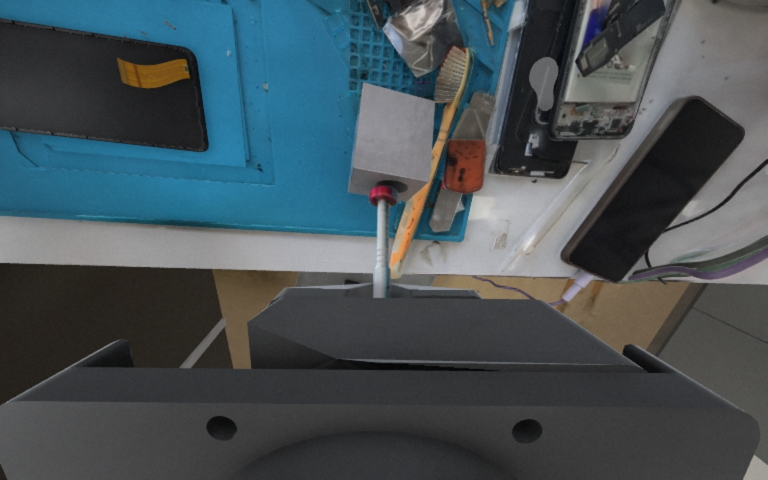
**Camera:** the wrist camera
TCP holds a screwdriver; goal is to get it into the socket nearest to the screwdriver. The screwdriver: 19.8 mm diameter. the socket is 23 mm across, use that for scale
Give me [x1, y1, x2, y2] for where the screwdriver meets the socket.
[310, 140, 480, 310]
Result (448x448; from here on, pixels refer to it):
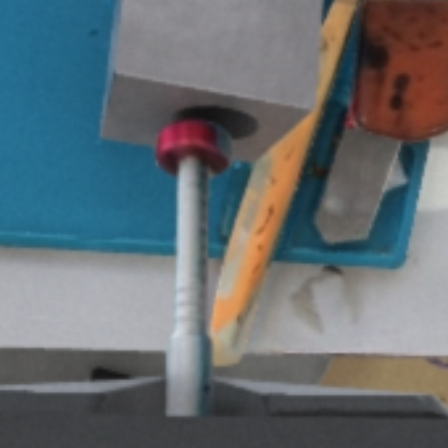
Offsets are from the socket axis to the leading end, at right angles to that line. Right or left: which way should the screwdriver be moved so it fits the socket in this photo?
right
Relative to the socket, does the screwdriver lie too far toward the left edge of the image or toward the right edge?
It lies too far toward the left edge.
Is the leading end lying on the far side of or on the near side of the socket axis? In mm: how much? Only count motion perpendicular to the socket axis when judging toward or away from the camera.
2 mm to the far side
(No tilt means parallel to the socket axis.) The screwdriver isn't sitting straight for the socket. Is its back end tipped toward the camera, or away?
Toward
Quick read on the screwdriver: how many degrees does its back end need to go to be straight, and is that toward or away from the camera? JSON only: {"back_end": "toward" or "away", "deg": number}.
{"back_end": "away", "deg": 12}
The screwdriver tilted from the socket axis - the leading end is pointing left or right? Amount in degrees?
4° left
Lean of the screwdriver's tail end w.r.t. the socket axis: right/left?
right
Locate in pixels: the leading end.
(194, 139)
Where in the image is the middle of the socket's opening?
(214, 124)
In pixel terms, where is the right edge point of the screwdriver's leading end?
(232, 140)
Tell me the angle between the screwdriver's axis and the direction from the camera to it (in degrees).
58
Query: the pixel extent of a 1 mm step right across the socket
3.9
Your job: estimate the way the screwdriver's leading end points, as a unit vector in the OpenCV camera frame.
[0.02, -0.94, 0.35]
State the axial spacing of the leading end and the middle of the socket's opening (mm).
4
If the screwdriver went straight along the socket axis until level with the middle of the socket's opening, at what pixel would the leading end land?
(195, 124)
